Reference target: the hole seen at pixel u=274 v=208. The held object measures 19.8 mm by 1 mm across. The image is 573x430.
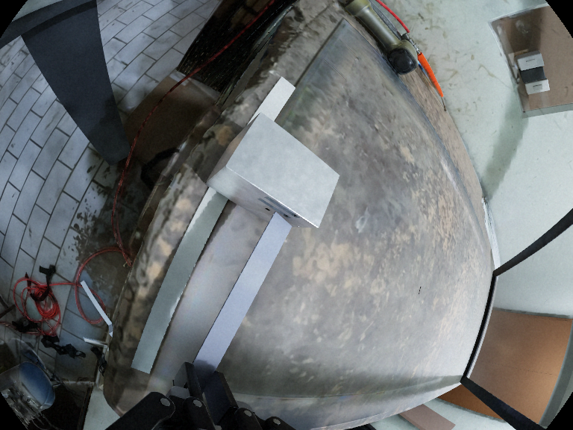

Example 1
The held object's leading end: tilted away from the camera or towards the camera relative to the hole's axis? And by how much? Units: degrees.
Away, 4.8°

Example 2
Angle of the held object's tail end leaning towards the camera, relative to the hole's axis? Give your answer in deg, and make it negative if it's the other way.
4.8

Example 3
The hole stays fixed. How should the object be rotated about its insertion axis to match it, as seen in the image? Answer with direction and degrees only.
counterclockwise 11.7 degrees

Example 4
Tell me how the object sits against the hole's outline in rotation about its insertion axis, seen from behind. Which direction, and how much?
Clockwise, 11.7 degrees

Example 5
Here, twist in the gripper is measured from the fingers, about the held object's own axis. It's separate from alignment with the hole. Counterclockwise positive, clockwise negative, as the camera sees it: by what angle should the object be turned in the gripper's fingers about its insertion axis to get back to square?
11.0°

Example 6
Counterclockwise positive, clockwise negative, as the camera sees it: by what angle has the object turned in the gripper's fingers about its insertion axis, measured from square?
-11.0°

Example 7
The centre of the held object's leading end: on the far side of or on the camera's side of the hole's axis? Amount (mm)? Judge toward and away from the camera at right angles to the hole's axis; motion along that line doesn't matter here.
Hard to tell from this view: probably between 2 mm to the far side and 14 mm to the far side. I'd look again from closer, or from another side.
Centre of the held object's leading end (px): [283, 219]
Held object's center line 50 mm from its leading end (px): [250, 280]
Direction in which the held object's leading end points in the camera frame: [0.44, -0.82, 0.35]
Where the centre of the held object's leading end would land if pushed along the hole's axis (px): [285, 215]
